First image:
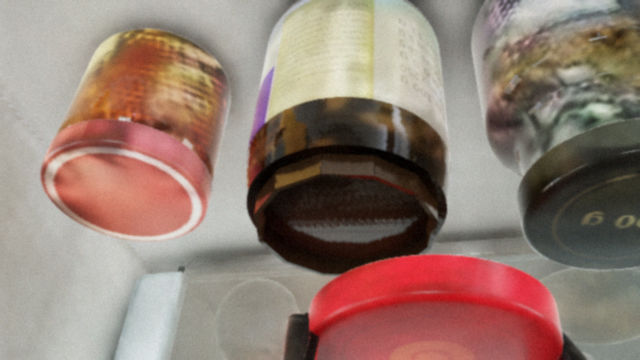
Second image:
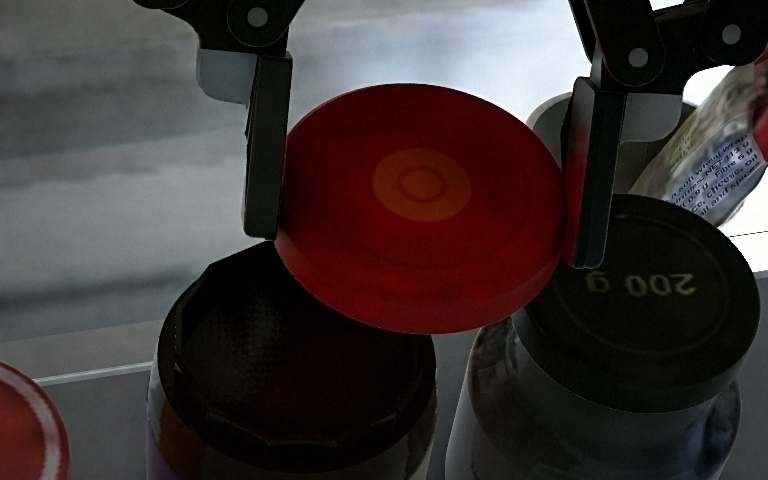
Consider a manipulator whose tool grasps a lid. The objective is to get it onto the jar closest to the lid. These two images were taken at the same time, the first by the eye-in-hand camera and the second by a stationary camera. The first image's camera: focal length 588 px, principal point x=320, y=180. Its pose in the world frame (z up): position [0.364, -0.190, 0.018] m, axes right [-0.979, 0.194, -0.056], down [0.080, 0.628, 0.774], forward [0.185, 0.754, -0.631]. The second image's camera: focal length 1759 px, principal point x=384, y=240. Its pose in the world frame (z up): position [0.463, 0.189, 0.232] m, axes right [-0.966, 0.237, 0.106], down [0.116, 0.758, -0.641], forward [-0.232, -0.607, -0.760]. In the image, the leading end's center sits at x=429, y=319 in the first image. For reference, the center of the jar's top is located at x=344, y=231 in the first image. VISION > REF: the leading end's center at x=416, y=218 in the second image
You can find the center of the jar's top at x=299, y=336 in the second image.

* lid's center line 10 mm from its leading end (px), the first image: x=431, y=355
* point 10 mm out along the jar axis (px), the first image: x=343, y=259
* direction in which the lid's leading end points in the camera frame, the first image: [0.06, -0.77, 0.64]
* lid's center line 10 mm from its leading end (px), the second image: x=421, y=187
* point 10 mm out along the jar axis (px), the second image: x=302, y=309
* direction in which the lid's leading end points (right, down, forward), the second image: [-0.10, 0.65, 0.75]
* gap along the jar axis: 32.4 mm
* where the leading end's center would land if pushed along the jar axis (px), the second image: x=399, y=310
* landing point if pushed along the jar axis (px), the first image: x=422, y=219
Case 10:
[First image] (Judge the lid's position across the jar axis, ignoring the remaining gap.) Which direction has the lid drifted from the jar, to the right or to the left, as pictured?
It has drifted to the right.
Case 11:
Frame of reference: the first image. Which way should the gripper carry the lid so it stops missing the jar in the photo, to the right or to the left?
It should carry it to the left.
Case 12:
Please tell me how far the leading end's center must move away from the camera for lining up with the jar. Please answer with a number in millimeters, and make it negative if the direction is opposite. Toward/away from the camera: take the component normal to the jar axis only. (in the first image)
6.3
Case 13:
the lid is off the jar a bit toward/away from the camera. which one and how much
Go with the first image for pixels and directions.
toward, 6.3 mm
